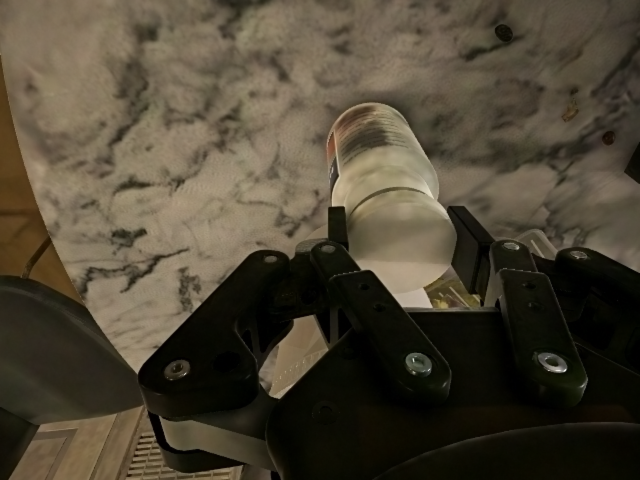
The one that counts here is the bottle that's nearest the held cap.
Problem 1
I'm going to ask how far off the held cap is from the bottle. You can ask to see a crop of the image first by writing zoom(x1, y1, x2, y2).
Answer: zoom(340, 140, 500, 300)
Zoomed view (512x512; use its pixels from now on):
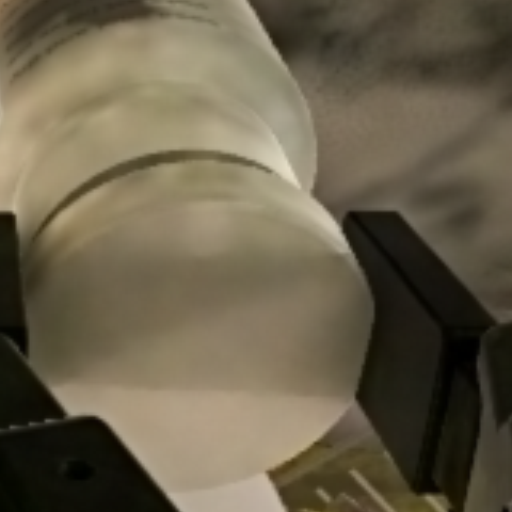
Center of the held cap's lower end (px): [178, 314]
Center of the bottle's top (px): [170, 282]
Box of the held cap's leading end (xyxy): [4, 159, 354, 445]
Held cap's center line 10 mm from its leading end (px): [191, 358]
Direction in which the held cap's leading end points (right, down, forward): [-0.01, -0.58, 0.82]
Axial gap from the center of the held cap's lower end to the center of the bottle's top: 3.3 mm
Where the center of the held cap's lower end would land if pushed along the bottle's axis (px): [174, 299]

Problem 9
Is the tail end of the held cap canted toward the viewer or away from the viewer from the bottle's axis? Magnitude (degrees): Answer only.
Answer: Toward, 2°

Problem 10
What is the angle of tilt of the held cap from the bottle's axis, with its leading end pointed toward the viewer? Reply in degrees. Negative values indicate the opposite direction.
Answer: -2

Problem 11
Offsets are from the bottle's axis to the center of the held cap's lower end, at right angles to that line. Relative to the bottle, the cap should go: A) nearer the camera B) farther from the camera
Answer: A

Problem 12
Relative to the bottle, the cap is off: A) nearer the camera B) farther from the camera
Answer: B
